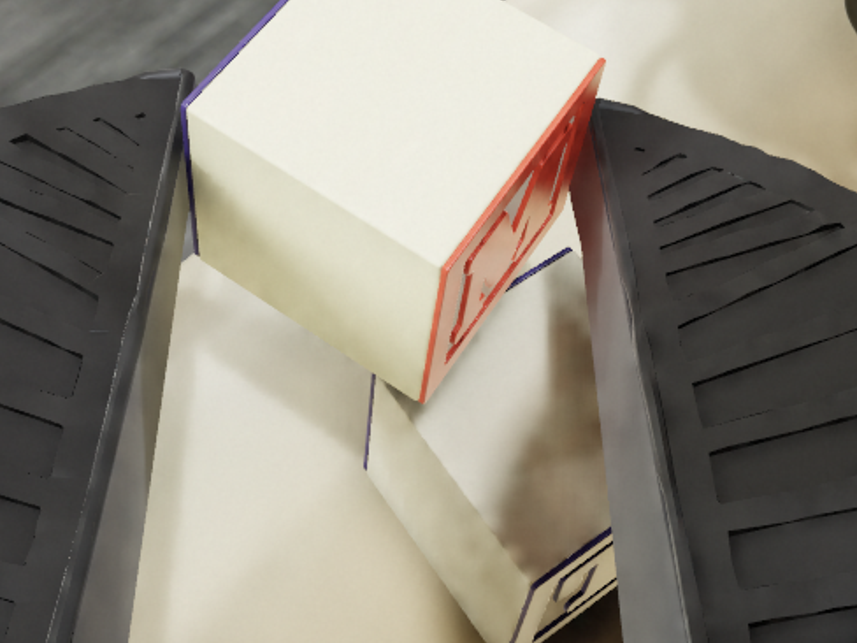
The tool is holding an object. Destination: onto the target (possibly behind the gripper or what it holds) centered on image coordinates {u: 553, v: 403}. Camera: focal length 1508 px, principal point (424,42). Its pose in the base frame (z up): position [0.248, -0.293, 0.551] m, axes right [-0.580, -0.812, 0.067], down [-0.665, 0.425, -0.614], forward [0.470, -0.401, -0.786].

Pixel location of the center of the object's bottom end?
(382,232)
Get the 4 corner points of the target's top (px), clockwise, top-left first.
(369,367), (570,242), (740,440), (534,591)
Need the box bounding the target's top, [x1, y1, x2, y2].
[369, 242, 740, 591]
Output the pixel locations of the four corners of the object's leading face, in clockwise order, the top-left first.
(347,81), (564,209), (423,407), (193,256)
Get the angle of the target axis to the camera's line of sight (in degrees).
26
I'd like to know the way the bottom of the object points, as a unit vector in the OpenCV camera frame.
[-0.08, 0.60, 0.80]
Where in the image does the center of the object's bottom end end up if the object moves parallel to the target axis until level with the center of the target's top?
(378,284)
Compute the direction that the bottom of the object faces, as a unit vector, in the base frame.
[0.02, 0.00, -1.00]
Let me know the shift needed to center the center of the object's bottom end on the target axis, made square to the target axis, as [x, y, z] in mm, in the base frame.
[-23.3, -7.9, 0.0]
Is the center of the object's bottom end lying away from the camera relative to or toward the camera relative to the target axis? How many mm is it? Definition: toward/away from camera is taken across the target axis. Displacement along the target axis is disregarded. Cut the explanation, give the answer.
10.4 mm away
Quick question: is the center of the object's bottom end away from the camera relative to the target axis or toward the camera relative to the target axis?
away
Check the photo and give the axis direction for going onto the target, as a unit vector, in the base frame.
[0.00, 0.00, -1.00]
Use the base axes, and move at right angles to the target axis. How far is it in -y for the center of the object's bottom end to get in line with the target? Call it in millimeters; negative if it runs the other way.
7.9
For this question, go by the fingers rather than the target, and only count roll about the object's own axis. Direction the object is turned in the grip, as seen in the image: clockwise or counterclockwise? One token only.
clockwise
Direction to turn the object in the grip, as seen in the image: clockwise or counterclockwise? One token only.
counterclockwise
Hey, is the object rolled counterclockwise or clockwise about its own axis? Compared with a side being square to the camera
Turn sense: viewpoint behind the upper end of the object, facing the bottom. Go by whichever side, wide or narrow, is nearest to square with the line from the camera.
clockwise
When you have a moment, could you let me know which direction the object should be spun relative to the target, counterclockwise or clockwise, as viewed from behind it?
Clockwise
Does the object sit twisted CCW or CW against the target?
It sits twisted 21° CCW.
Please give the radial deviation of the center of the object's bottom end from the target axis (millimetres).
24.6
